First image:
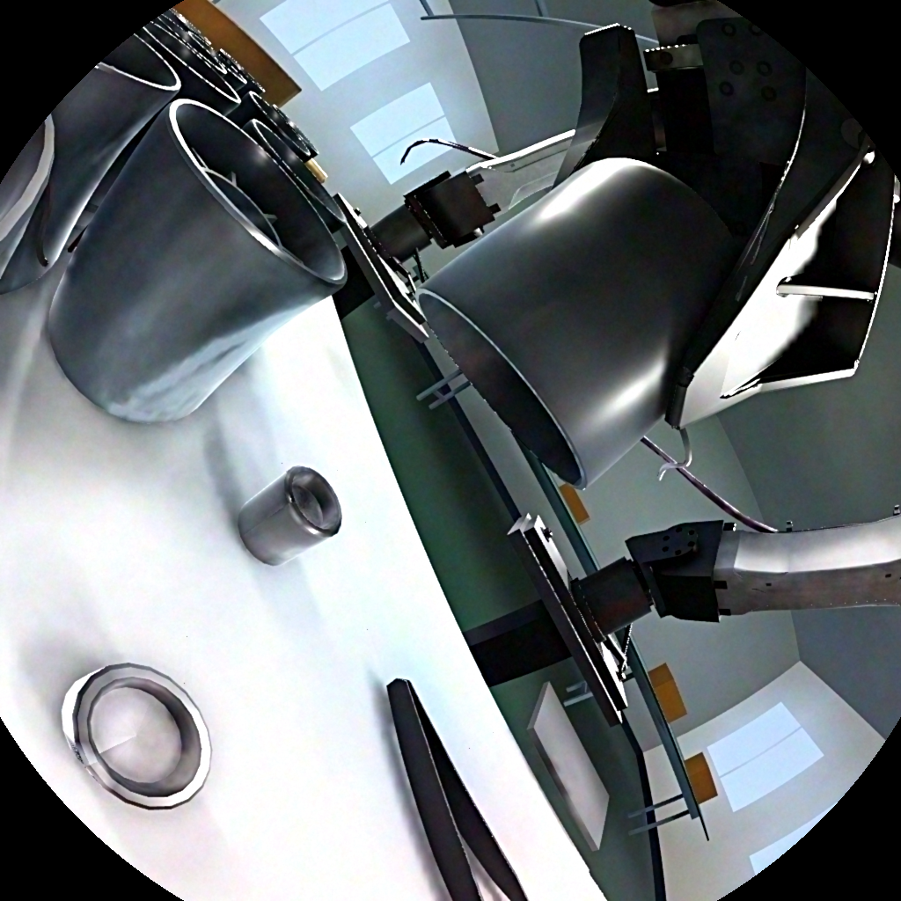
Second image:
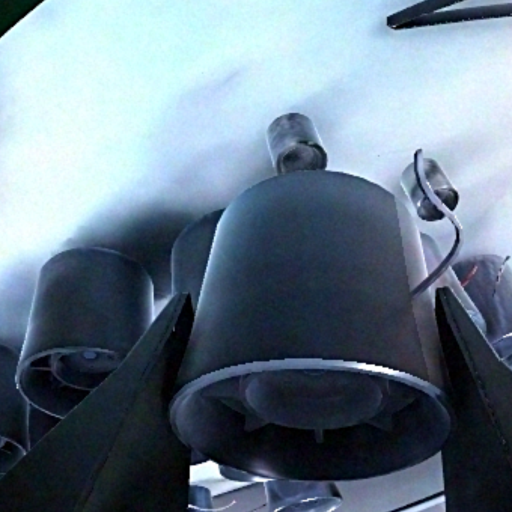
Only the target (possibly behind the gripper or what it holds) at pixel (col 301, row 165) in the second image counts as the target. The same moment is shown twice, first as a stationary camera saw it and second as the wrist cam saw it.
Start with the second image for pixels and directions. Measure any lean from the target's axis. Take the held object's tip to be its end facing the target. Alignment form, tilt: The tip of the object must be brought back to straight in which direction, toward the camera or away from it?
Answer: The tip must be brought back 3° toward the camera.
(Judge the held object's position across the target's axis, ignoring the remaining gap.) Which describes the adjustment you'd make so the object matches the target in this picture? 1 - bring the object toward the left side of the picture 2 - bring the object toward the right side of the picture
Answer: 2
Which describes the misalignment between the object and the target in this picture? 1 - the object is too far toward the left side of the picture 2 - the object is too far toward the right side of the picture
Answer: 1
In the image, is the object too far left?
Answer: Yes
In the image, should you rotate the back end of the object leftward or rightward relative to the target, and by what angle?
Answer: Rightward, 13°
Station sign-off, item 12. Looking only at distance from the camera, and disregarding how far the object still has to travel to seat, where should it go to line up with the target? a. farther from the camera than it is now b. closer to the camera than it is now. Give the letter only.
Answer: a
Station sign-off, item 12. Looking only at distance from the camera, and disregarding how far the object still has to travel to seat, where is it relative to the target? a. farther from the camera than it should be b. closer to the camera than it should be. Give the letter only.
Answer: b
